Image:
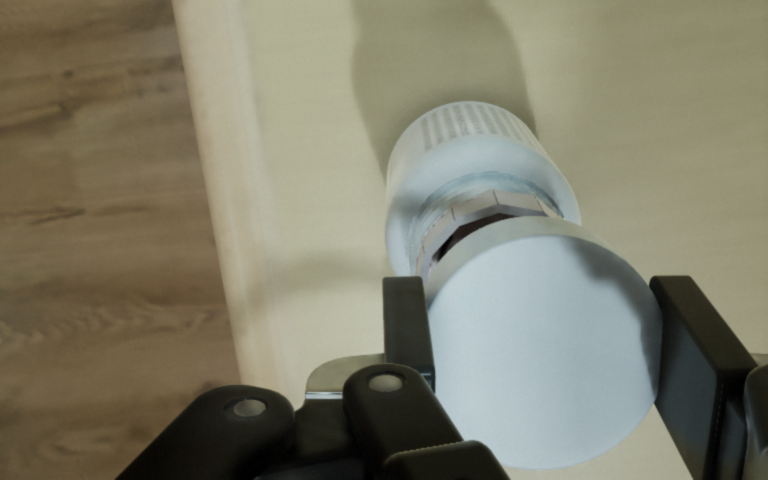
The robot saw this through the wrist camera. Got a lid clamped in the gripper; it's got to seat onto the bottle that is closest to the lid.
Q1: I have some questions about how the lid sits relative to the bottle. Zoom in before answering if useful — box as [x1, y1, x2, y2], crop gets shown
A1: [360, 90, 740, 470]
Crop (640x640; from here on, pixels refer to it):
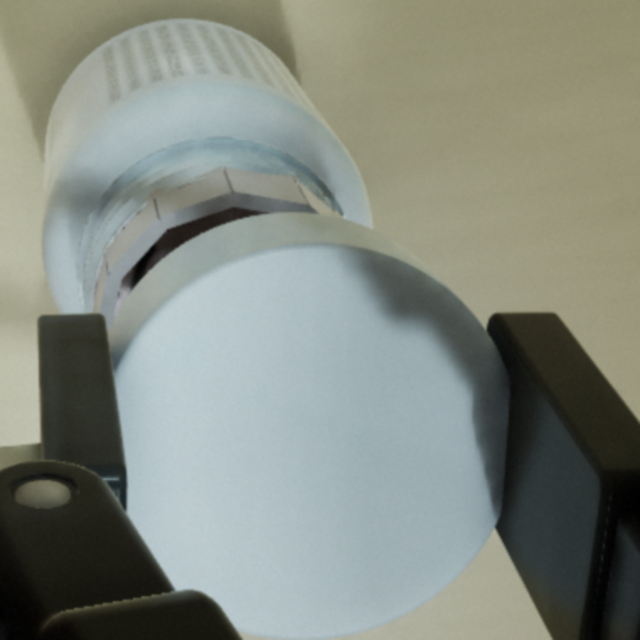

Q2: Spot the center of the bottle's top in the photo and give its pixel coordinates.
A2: (240, 331)

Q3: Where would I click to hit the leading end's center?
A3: (285, 400)

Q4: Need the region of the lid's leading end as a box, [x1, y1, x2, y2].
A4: [92, 211, 478, 579]

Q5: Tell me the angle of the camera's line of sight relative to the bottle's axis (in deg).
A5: 22

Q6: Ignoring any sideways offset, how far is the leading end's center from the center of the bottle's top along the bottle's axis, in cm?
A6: 2.54 cm

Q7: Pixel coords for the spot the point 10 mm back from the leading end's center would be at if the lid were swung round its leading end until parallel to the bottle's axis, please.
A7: (298, 437)

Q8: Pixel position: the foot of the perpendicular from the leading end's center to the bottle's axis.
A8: (266, 411)

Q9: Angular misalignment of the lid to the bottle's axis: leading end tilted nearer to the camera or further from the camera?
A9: further

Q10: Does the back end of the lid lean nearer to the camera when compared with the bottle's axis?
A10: yes

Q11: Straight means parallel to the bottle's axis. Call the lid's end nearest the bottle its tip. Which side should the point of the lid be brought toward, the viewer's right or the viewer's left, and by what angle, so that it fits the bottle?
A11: The viewer's right, 2°

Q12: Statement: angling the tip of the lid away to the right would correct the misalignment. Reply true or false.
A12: true

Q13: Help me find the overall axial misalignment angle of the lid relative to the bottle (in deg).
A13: 6
